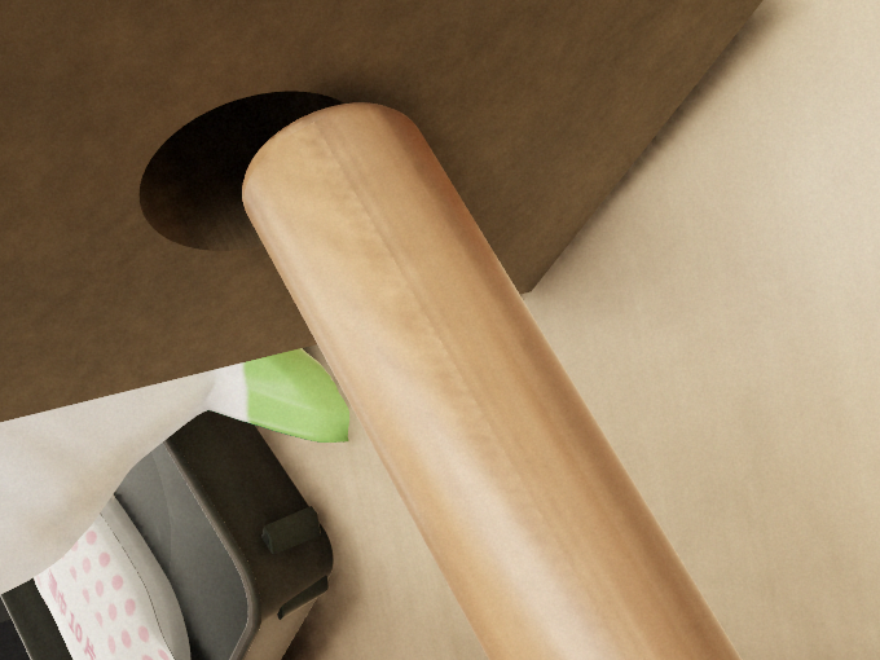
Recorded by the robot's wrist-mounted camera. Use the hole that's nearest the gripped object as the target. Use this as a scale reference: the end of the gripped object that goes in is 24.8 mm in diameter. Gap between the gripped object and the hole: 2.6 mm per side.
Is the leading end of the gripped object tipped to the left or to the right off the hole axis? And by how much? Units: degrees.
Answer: Left, 0.1 degrees
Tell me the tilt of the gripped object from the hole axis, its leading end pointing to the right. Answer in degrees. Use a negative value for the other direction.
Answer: -0.1
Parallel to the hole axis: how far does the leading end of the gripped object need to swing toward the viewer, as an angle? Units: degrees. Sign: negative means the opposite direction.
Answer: -1.2
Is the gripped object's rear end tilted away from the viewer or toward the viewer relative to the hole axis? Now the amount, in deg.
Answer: Away, 1.2 degrees
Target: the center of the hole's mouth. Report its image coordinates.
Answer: (265,178)
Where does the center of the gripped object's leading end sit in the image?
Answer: (330,163)
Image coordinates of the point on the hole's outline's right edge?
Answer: (370,131)
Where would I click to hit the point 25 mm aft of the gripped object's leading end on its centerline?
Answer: (419,318)
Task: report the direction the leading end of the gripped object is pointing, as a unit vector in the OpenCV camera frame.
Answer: [-0.51, -0.84, 0.18]
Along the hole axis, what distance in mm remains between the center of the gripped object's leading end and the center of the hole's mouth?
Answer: 1.9 mm
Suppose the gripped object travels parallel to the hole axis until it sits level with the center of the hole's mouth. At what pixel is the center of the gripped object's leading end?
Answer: (324,152)
